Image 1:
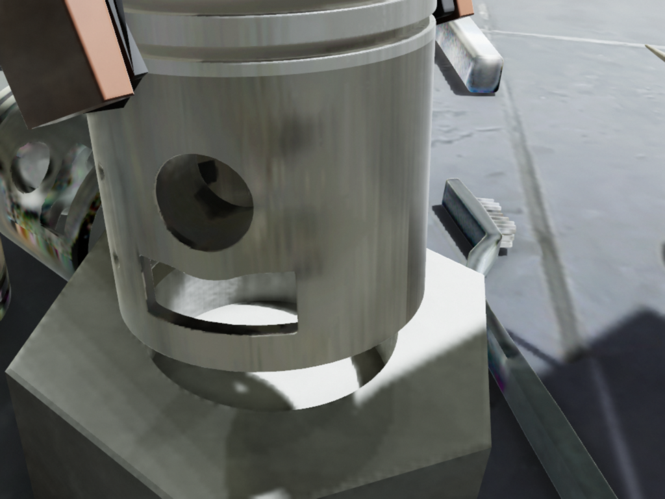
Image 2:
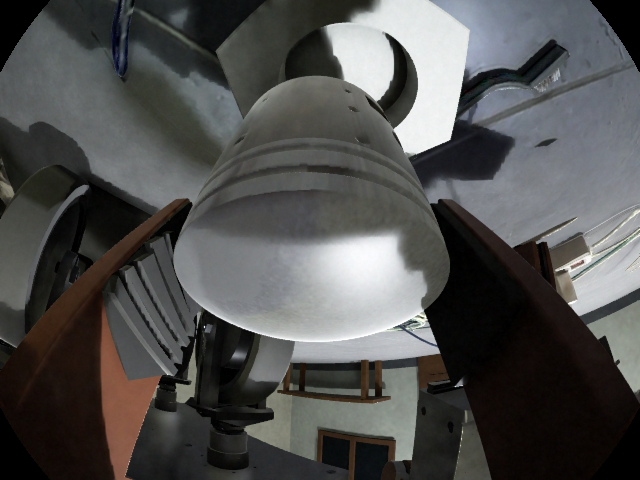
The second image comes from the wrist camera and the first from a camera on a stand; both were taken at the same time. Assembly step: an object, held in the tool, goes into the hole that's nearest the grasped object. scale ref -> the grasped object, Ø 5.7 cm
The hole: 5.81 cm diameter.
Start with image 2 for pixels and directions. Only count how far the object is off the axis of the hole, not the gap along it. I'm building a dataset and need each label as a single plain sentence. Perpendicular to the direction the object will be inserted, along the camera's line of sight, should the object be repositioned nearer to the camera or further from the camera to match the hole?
It should be repositioned nearer to the camera.

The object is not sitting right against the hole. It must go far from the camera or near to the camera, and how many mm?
Near to the camera, by 13.9 mm.

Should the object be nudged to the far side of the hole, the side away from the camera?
No

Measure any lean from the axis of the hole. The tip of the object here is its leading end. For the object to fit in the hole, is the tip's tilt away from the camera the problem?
Yes

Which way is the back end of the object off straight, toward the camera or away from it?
Toward the camera, by 9°.

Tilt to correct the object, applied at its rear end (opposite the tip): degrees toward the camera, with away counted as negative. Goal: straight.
-9°

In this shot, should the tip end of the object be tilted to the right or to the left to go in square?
It should be tilted to the right.

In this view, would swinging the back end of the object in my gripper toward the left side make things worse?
No

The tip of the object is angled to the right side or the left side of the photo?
It is angled to the left side.

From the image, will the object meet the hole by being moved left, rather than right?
No

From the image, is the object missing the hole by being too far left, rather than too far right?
Yes
